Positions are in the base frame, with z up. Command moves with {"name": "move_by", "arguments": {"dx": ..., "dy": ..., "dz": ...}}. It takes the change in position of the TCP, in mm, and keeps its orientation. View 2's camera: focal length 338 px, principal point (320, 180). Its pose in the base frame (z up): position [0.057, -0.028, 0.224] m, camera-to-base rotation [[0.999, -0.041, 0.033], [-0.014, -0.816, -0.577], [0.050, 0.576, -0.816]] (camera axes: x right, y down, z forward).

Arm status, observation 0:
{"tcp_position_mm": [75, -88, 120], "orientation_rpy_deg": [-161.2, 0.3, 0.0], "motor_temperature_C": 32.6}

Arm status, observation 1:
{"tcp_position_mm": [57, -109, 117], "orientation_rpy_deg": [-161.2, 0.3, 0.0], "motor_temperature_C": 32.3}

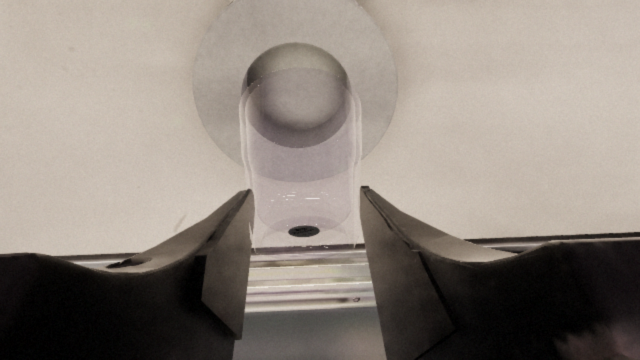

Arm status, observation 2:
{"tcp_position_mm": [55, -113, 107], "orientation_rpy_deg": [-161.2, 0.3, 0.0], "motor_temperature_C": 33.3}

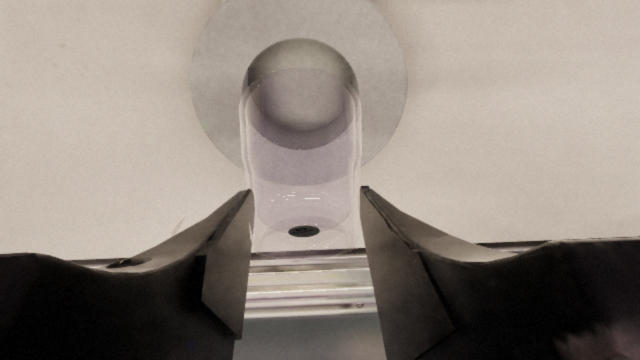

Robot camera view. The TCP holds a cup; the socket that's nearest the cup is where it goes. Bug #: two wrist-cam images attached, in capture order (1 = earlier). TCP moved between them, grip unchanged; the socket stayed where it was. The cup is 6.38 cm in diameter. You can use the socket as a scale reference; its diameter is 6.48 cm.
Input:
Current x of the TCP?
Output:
55
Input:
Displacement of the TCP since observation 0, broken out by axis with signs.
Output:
[-20, -25, -13]
